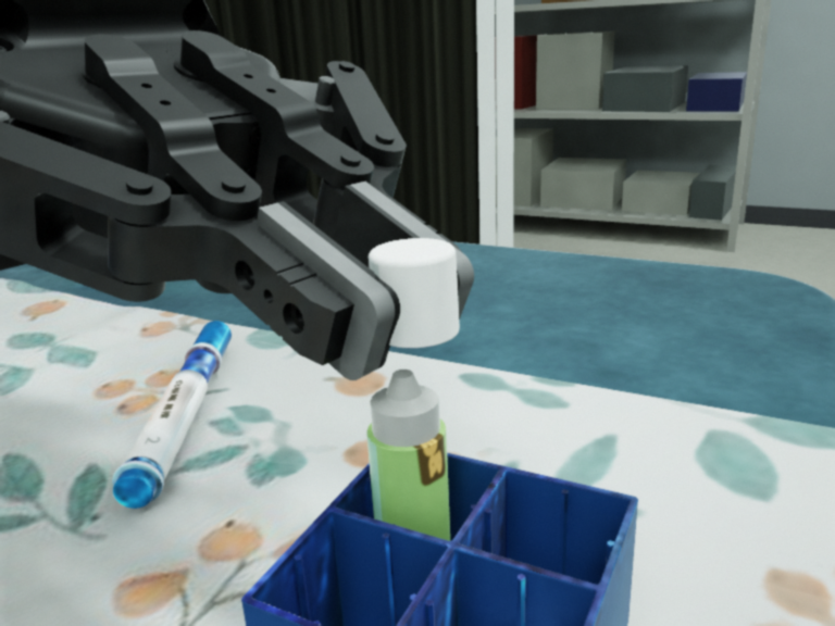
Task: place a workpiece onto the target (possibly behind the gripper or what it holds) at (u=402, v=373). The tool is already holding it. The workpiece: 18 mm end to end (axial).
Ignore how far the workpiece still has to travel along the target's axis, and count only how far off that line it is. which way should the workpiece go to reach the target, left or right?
left
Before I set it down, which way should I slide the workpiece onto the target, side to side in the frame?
Left
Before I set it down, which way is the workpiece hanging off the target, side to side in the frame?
Right
